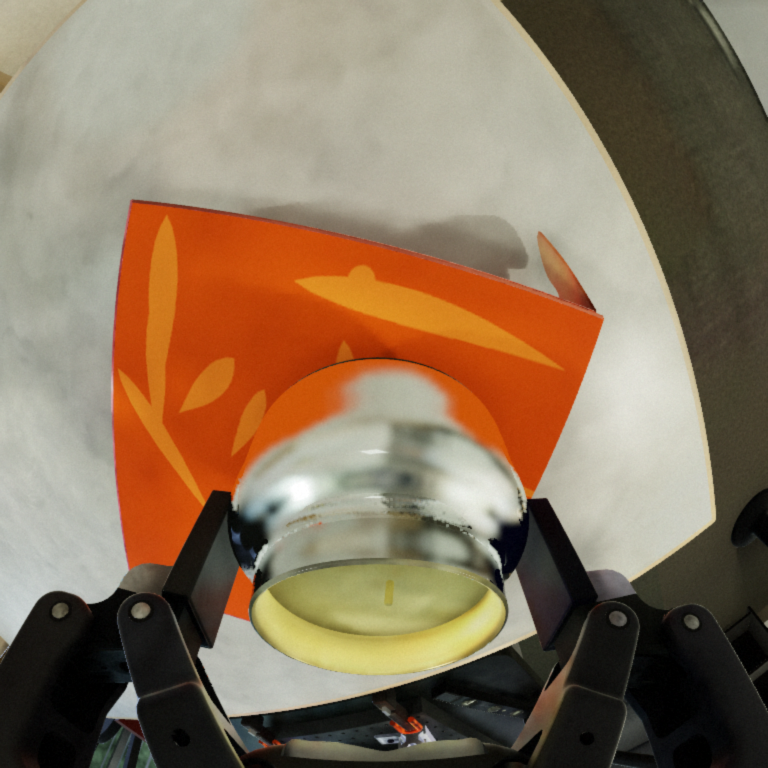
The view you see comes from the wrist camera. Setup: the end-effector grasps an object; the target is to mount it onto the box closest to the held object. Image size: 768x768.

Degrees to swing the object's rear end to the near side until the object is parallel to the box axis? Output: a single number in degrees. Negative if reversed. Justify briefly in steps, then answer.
If it were straight, the object would be seen about 30° from end-on
It's seen about 40° from end-on
Its rear end leans 40 - 30 = 10° to the far side, so its leading end points to the near side
Answer: 10
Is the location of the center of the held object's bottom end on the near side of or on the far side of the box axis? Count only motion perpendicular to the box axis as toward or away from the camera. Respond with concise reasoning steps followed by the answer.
Leading end at (378, 465), box at (413, 517)
Gap along the axis ≈ 26.2 mm
Pushed straight on, it lands at (379, 432)
Its miss has a component of 87.1 px to the near side
Scale that way ≈ 2.04 px/mm
Offset = 87.1 / 2.04 = 42.7 mm
Answer: near side
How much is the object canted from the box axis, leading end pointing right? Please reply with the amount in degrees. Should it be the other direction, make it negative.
0
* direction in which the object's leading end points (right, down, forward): [-0.01, -0.47, 0.88]
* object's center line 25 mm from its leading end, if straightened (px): (376, 509)
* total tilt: 10 degrees
